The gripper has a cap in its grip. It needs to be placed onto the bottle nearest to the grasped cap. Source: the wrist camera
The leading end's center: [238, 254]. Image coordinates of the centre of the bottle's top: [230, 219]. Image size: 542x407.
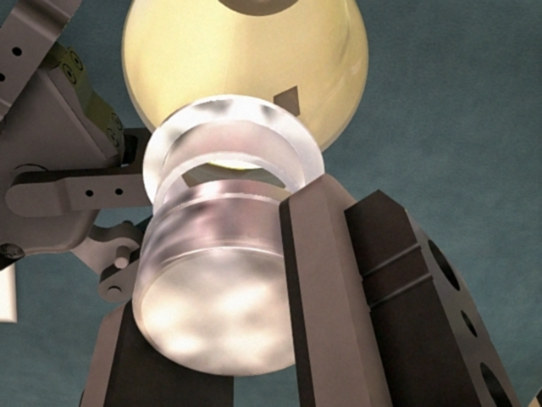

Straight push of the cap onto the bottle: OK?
No. Shift the cap 1.6 mm left and 0.6 mm closer to the camera. Then guide it straight on.
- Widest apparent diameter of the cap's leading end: 188 px
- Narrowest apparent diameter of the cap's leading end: 138 px
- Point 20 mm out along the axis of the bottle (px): [222, 313]
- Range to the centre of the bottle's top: 8.6 cm
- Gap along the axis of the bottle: 7.6 mm
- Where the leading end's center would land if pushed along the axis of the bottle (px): [240, 222]
